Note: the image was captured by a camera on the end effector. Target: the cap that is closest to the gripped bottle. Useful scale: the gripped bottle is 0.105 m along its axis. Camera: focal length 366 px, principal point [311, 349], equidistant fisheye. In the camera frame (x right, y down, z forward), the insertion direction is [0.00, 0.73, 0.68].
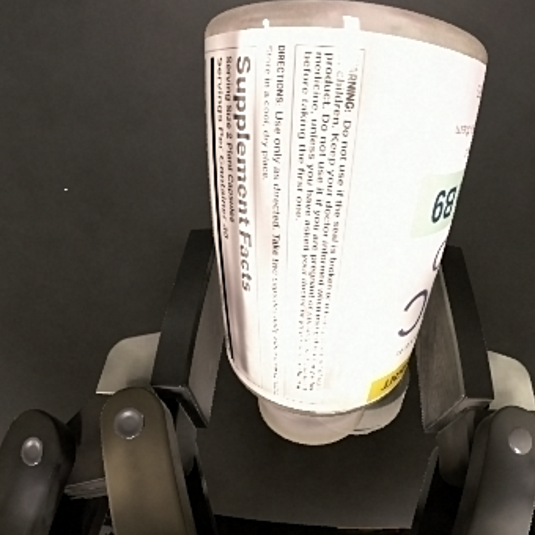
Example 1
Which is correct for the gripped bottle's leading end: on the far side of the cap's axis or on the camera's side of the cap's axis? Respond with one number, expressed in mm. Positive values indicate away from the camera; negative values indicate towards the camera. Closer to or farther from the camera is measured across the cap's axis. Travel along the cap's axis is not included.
-19.6

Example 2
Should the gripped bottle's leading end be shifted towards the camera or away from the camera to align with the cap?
Away

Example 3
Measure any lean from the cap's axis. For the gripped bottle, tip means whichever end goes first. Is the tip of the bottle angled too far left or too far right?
Too far left

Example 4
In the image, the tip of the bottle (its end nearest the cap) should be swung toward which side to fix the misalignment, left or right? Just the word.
right

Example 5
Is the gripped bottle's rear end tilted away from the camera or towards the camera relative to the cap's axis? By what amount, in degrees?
1 deg towards

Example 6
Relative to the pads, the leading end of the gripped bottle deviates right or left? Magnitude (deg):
1 deg right

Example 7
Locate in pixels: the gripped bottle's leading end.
[312, 399]

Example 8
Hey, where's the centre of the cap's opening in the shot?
[356, 367]

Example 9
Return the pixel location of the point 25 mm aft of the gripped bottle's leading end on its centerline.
[317, 343]

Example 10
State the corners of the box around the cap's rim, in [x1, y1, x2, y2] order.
[309, 336, 403, 404]

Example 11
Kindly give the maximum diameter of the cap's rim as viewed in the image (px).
94

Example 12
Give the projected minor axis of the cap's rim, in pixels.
68

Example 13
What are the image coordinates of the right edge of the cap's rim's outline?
[403, 370]

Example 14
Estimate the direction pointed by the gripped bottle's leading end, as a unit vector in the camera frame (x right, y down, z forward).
[-0.06, 0.72, 0.69]

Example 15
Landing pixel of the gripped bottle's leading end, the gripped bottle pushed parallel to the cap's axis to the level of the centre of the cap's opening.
[312, 406]

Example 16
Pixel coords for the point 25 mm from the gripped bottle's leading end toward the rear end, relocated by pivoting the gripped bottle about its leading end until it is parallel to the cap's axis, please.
[312, 342]
